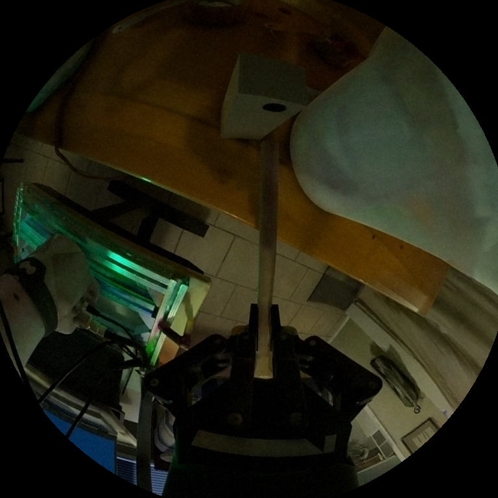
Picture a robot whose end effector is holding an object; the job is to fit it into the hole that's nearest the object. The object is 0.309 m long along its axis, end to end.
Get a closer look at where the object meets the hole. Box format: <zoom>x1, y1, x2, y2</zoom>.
<zoom>200, 90, 320, 210</zoom>
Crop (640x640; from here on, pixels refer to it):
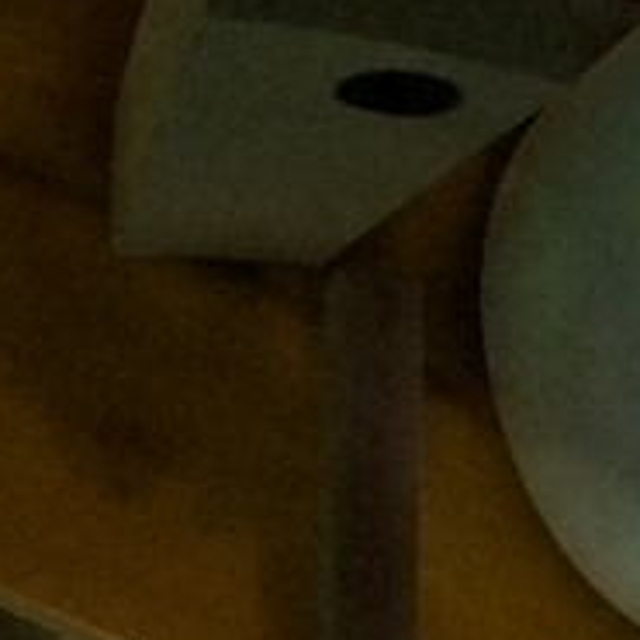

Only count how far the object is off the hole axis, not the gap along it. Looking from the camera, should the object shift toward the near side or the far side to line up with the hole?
Near side

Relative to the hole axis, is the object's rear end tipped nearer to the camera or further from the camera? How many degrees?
0.0°

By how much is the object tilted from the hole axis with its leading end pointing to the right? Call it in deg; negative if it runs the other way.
-1.0

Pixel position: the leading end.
(374, 267)

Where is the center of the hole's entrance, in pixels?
(398, 94)

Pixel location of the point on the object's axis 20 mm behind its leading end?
(375, 420)

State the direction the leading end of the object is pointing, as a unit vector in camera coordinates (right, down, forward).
[0.00, -0.95, -0.32]

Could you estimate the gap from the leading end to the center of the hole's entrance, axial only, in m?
0.0238

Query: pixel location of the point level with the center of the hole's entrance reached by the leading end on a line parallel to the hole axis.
(374, 101)

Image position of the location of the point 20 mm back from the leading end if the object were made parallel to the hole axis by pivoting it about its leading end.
(372, 420)

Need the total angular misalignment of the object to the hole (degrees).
1.0
